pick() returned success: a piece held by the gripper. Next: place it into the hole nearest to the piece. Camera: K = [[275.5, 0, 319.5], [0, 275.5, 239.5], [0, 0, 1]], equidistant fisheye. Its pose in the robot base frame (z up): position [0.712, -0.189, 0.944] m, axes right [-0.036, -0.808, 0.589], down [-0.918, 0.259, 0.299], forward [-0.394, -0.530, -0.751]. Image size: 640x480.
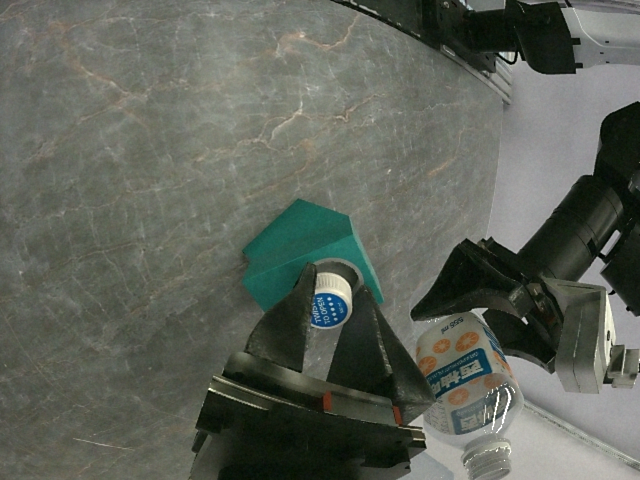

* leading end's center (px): (325, 293)
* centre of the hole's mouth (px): (332, 285)
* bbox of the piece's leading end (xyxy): [299, 272, 351, 313]
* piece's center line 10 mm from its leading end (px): (325, 304)
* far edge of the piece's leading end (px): (326, 313)
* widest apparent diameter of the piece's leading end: 51 px
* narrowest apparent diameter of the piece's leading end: 41 px
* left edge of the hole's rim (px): (304, 285)
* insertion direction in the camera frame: [0.02, -0.44, 0.90]
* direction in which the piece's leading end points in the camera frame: [0.03, -0.43, 0.90]
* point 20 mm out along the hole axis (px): (332, 306)
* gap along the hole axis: 0.6 cm
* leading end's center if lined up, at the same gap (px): (332, 290)
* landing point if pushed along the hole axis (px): (325, 288)
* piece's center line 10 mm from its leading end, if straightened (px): (325, 304)

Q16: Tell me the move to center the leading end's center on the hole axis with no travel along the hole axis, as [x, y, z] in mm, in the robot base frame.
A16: [2.2, -3.2, 2.6]

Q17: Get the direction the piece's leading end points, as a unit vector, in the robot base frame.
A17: [0.04, -0.61, -0.79]

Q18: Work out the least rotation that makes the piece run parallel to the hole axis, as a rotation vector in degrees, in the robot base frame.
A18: [1, 0, 0]

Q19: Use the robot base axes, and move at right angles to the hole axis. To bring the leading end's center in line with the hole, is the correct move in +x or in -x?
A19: +x

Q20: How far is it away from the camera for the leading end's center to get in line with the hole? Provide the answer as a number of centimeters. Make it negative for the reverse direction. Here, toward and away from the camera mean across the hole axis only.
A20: -0.2

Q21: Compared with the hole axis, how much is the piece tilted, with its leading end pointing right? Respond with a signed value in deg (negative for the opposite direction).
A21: 1

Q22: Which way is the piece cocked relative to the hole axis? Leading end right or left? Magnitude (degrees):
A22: 1° right
